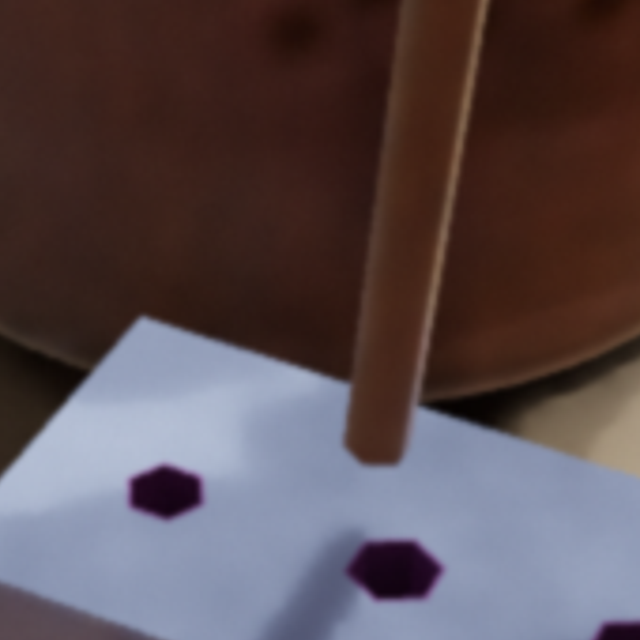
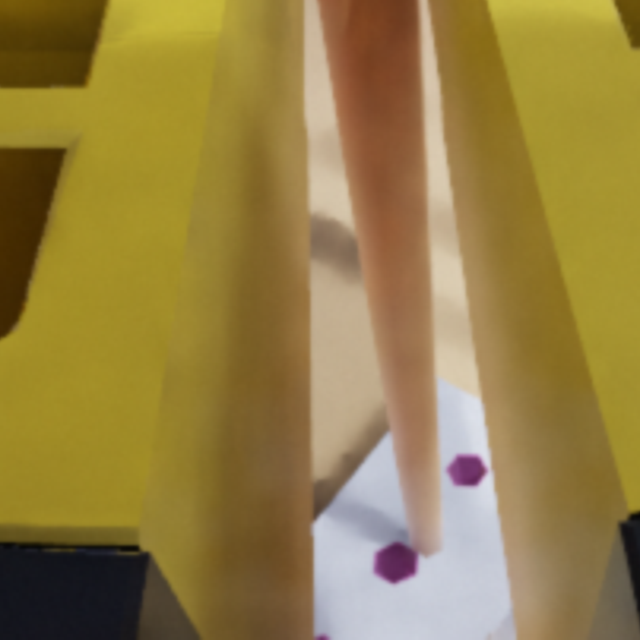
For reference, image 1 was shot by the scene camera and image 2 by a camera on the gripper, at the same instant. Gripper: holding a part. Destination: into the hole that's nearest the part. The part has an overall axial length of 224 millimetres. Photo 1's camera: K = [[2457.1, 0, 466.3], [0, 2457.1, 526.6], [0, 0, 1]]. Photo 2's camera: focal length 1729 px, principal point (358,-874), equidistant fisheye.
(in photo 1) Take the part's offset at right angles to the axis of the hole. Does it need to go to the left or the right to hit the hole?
right

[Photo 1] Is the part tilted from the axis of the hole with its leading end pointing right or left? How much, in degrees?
4° left

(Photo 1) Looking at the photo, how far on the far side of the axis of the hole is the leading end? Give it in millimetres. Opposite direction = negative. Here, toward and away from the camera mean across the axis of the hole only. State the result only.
4.5

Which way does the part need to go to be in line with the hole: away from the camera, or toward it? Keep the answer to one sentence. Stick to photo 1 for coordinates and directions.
It needs to go toward the camera.

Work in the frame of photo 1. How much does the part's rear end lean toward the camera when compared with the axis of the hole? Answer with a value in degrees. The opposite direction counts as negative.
-3

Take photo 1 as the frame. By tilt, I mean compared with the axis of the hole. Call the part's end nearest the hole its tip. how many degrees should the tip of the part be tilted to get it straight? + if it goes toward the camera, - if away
-3°
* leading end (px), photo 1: (376,446)
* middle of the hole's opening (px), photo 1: (395,569)
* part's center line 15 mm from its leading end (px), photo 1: (403,270)
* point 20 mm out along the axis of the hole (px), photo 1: (410,349)
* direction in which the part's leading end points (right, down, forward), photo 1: [-0.14, 0.76, 0.64]
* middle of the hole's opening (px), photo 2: (395,563)
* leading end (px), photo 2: (427,542)
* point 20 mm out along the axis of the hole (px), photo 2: (385,523)
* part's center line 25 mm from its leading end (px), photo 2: (423,503)
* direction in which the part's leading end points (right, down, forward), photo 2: [0.05, 0.86, 0.50]
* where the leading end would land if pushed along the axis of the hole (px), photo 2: (430,557)
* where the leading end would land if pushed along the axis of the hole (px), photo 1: (371,525)
